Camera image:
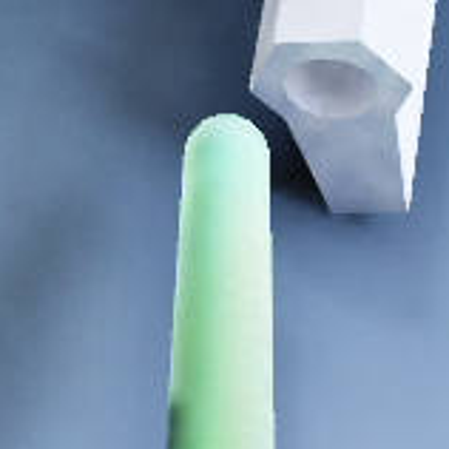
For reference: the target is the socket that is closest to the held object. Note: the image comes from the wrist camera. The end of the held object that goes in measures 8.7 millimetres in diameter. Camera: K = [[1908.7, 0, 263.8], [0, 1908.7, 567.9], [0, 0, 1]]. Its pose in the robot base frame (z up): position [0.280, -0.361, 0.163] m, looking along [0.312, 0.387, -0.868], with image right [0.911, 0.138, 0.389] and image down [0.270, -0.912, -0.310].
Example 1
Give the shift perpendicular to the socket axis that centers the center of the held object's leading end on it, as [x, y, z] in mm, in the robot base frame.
[8.6, 0.0, 3.0]
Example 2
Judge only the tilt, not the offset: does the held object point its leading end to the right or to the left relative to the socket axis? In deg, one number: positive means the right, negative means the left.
-6
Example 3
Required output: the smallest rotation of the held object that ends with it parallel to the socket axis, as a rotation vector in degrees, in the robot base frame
[18, 0, 0]
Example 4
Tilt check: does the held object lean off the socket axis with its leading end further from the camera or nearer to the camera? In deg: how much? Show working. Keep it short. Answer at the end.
If it were straight, the held object would be seen about 55° from end-on
It's seen about 38° from end-on
Its tail end leans 55 - 38 = 17° nearer to the camera, so its leading end points further from the camera
Final answer: further, 17 degrees
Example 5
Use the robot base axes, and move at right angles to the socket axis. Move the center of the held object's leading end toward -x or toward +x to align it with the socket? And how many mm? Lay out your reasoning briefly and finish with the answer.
Move to the right ≈ 9.1 mm, along [0.95, 0.00, 0.31]
Move further from the camera ≈ -0.3 mm, along [0.31, 0.00, -0.95]
x: 9.1 × 0.95 + -0.3 × 0.31 = 8.6 mm
Final answer: +x, 8.6 mm
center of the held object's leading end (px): (227, 139)
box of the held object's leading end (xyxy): [188, 107, 266, 170]
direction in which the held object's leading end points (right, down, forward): [0.00, -0.77, 0.64]
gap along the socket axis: 7.5 mm
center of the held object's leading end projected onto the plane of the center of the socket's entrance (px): (238, 75)
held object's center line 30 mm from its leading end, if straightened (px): (178, 417)
